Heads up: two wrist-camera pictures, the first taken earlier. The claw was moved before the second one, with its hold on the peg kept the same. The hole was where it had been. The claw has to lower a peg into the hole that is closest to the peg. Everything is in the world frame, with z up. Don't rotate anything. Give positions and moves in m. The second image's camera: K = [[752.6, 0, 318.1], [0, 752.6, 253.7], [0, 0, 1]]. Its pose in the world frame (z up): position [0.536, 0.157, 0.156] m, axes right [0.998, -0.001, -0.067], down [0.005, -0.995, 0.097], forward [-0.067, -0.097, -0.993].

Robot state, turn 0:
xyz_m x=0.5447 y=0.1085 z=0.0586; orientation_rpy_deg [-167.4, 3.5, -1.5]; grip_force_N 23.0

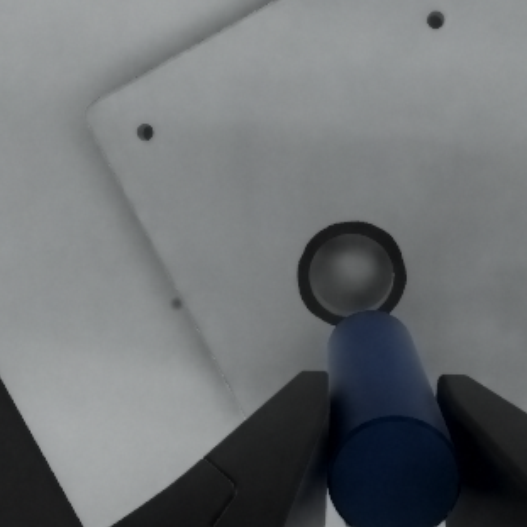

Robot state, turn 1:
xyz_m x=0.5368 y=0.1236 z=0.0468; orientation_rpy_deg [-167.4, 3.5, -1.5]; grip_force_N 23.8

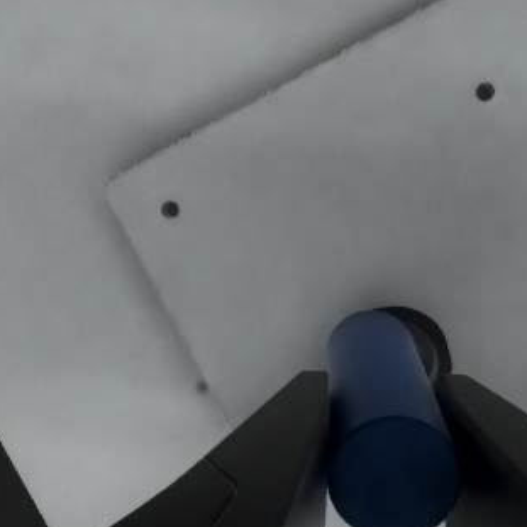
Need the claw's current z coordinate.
0.0468 m

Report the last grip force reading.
23.8 N

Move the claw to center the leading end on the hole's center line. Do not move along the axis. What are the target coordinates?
x=0.5409 y=0.1207 z=0.0468

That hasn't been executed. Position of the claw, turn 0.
x=0.5447 y=0.1085 z=0.0586
